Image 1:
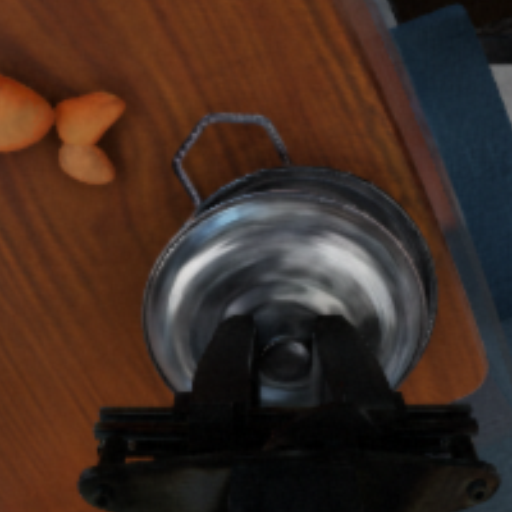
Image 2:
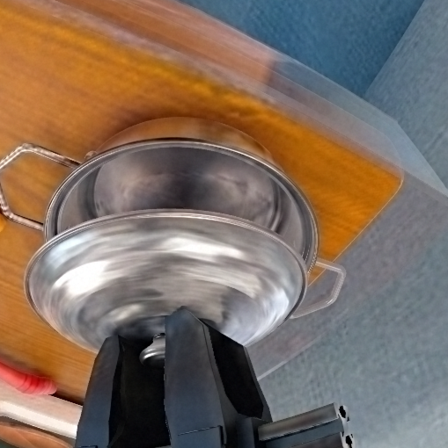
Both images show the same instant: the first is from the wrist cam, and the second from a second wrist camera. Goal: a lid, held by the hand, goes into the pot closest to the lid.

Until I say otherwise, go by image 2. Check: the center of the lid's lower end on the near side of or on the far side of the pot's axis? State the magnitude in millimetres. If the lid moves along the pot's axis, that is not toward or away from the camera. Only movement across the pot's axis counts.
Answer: Far side, 4.3 mm

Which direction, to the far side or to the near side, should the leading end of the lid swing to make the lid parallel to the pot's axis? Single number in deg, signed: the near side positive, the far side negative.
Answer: -6.4

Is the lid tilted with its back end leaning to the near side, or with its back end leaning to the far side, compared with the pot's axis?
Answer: Far side
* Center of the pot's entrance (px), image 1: (300, 305)
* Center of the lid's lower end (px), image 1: (286, 323)
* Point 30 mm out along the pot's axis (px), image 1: (303, 338)
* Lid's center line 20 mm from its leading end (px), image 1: (287, 356)
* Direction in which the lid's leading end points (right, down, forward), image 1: [0.03, -0.55, 0.84]
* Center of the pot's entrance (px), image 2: (179, 260)
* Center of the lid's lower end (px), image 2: (167, 299)
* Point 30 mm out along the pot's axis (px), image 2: (173, 330)
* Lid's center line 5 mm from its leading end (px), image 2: (167, 311)
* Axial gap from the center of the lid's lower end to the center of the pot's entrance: 14.6 mm
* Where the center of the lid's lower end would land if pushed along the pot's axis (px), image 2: (170, 267)
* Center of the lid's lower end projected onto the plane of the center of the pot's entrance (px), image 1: (286, 308)

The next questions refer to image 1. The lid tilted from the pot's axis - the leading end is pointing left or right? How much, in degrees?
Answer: Right, 0.9°
